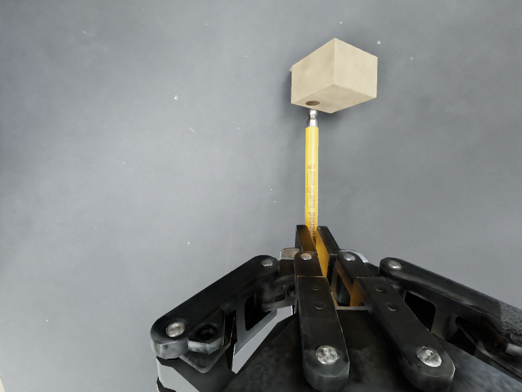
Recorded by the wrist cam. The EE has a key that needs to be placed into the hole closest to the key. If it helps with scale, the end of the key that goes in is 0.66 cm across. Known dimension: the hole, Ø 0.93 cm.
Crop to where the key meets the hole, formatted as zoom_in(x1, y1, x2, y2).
zoom_in(260, 80, 360, 180)
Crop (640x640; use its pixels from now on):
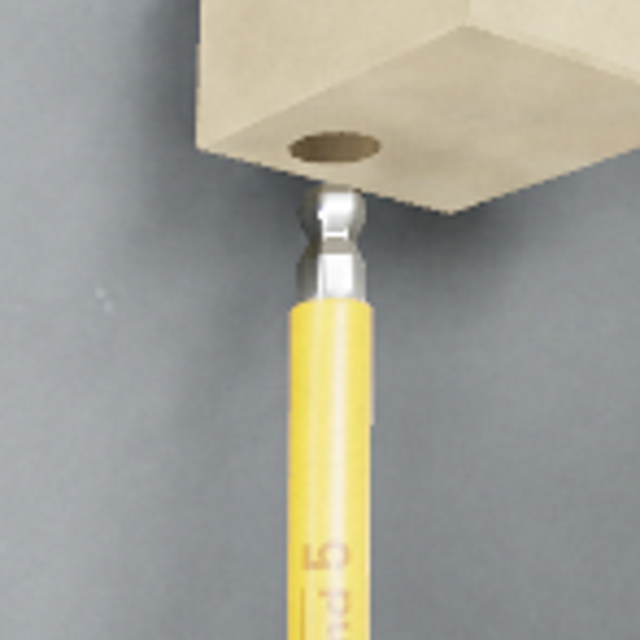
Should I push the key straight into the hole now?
Not yet. Move the key 4.8 mm to the far side. Then push it straight in.
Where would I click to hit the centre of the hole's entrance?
[334, 148]
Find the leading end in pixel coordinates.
[331, 190]
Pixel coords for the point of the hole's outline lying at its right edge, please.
[381, 146]
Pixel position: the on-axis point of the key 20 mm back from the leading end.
[330, 396]
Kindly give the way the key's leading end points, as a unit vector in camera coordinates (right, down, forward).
[0.01, -1.00, 0.02]
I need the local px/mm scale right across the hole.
10.1
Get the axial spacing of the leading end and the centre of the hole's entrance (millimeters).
5.8
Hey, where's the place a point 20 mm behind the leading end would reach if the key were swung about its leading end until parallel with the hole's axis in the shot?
[326, 396]
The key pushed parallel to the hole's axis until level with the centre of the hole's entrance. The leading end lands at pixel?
[333, 131]
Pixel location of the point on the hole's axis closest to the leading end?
[333, 206]
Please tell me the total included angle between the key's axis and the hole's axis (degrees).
1
